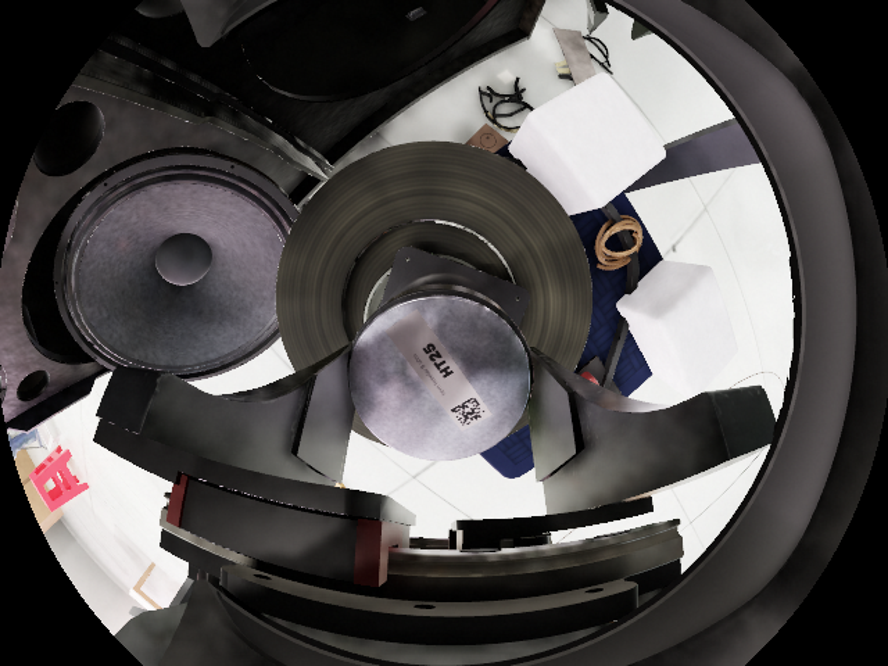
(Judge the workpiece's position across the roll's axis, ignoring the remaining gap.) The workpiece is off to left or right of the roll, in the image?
Right

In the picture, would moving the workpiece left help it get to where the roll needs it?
Yes

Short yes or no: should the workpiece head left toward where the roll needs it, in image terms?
Yes

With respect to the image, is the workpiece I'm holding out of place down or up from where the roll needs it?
down

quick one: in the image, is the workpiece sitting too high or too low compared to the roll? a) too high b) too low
b
